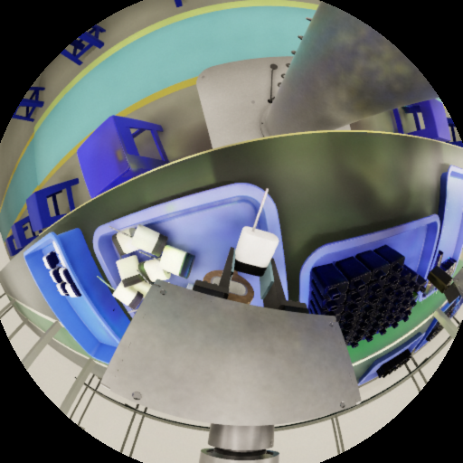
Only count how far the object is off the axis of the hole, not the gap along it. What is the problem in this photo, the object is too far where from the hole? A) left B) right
B

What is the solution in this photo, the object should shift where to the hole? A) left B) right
A

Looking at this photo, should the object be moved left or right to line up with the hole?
It should be moved left.

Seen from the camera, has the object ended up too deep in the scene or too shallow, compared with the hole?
Too deep

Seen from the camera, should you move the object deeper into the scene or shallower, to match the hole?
Shallower

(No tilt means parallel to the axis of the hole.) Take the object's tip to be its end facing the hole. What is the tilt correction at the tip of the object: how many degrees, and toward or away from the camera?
6° toward the camera

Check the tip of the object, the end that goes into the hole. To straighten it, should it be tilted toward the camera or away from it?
Toward the camera
